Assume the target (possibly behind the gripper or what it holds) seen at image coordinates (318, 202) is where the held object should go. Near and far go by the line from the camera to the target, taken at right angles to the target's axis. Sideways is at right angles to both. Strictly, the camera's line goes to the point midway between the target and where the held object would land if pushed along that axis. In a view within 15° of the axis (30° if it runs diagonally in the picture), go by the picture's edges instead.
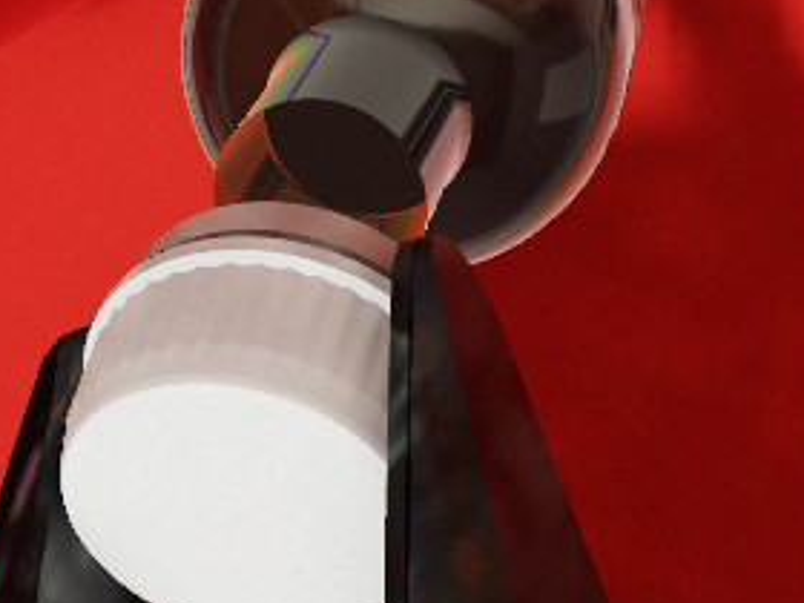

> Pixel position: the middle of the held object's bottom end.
(294, 337)
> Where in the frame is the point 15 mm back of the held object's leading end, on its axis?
(238, 518)
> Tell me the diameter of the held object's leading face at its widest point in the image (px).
352 px
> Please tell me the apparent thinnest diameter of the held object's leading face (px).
255 px
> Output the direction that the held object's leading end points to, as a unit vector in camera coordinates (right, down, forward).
[0.23, -0.64, 0.73]
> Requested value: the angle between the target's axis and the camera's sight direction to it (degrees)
27°
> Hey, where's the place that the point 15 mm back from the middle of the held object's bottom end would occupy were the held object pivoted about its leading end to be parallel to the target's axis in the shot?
(229, 466)
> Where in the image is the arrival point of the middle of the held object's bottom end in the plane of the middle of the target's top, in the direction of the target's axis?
(334, 256)
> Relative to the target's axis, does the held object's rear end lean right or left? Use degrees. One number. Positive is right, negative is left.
7
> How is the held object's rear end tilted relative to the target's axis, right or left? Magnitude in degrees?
Right, 7°
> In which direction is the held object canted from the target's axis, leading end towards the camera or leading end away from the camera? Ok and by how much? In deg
Towards, 12°
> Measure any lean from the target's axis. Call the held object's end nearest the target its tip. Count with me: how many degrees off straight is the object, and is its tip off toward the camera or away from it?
12 degrees, toward the camera.
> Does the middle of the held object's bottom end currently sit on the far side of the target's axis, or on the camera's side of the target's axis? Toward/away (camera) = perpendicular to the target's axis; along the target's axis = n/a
Far side
